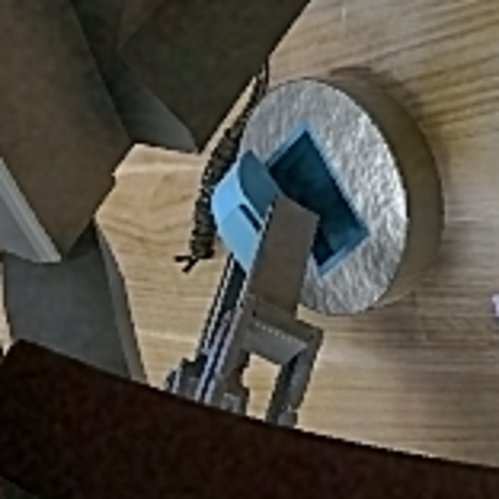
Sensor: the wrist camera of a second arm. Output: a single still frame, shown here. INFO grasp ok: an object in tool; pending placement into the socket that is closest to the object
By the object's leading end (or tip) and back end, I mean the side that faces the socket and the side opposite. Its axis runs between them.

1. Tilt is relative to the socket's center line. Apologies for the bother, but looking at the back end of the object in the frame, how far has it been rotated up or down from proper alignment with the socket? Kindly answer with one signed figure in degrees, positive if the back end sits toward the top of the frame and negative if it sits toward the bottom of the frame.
-16°

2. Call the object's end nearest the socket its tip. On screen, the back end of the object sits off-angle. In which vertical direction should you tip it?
Up

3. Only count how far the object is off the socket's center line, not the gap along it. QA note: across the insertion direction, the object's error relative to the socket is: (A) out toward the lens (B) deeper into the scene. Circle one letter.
B

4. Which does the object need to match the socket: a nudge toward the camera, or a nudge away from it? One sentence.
It needs a nudge toward the camera.

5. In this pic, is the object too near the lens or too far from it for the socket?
Too far
